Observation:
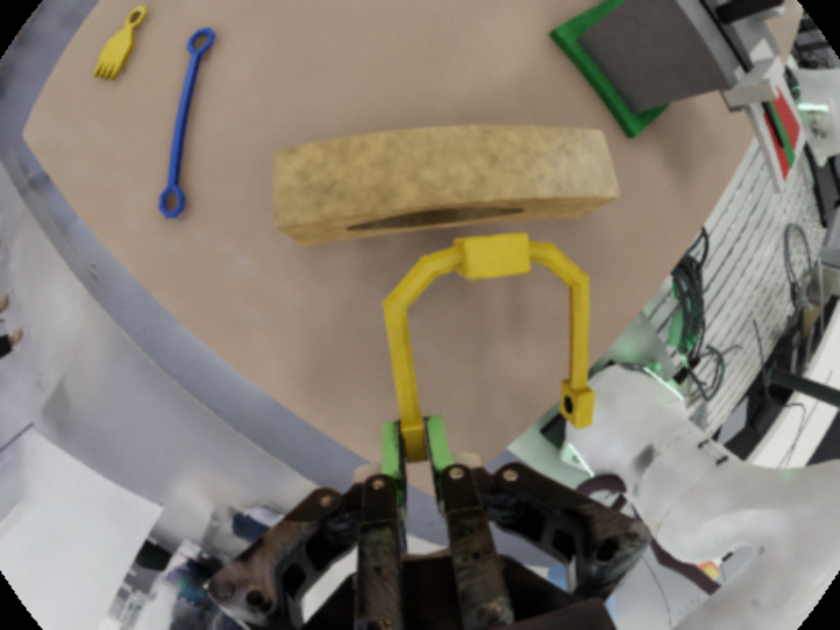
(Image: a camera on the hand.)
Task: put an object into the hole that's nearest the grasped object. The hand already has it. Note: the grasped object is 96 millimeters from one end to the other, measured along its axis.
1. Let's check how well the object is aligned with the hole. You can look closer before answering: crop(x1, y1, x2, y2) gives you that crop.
crop(210, 50, 680, 520)
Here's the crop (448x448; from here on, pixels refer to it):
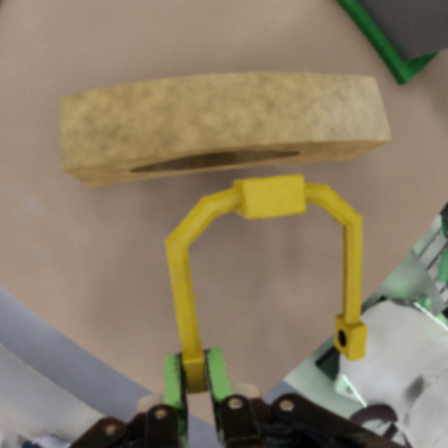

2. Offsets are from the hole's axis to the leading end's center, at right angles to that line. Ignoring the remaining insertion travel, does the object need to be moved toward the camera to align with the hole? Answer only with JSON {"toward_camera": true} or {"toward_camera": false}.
{"toward_camera": false}

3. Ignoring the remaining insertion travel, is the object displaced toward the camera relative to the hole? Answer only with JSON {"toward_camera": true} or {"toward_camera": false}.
{"toward_camera": true}

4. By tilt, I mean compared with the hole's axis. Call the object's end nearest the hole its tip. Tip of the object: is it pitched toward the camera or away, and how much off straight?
Toward, 11°

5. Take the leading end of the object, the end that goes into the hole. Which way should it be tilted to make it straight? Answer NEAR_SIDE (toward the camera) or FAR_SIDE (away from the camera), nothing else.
FAR_SIDE

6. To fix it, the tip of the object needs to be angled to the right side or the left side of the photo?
It needs to be angled to the left side.

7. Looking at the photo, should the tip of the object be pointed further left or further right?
It should be pointed further left.
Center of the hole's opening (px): (217, 160)
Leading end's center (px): (266, 177)
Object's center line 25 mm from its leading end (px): (271, 233)
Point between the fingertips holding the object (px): (194, 369)
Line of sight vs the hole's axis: 75 degrees
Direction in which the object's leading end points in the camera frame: [-0.12, -0.97, -0.22]
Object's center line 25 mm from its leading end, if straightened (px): (274, 234)
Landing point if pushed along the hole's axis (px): (260, 146)
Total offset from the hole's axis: 24.1 mm
